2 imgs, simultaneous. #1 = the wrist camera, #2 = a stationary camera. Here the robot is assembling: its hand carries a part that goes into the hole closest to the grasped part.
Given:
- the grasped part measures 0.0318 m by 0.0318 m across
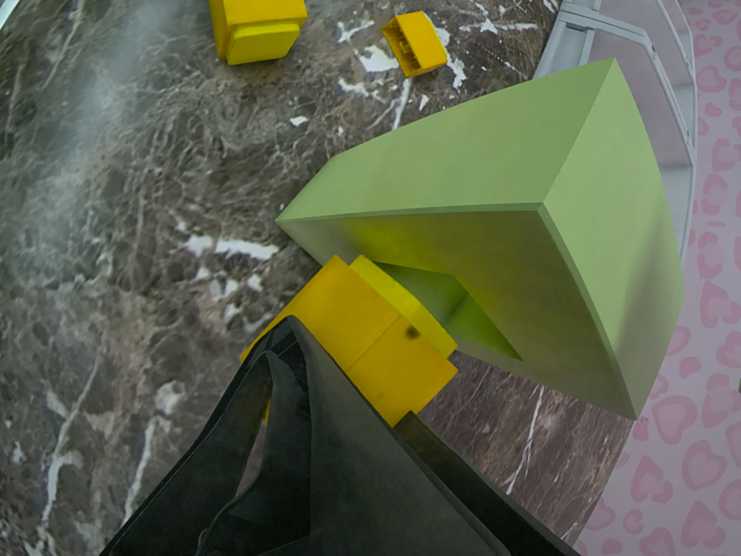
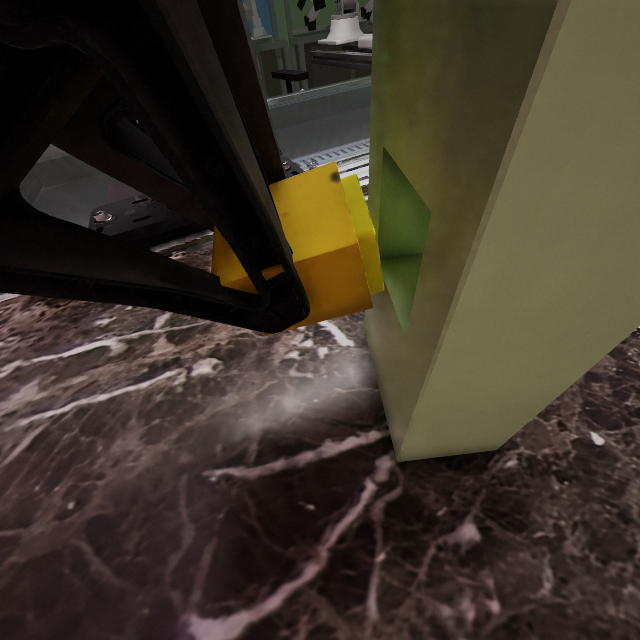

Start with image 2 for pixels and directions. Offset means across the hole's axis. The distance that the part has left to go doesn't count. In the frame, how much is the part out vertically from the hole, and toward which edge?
3.3 mm, toward the top edge

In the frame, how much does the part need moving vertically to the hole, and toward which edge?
3.3 mm, toward the bottom edge

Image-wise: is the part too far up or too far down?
Too far up

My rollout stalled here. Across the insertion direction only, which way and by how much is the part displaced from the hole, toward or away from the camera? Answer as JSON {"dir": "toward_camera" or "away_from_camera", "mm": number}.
{"dir": "away_from_camera", "mm": 9.4}

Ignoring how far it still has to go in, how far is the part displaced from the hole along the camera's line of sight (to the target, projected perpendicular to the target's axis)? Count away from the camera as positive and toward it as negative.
+9.4 mm

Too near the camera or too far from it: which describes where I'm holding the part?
Too far from it.

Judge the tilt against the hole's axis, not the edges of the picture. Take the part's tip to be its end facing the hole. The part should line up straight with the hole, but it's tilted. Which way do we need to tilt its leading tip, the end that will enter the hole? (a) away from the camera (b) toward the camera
a

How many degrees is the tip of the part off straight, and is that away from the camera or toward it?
7°, toward the camera

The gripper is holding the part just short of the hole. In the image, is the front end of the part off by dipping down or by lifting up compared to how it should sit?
up

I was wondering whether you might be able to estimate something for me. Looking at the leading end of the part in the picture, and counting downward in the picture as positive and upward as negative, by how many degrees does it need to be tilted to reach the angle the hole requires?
+9°

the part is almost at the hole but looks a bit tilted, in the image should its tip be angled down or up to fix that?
its tip should be angled down.
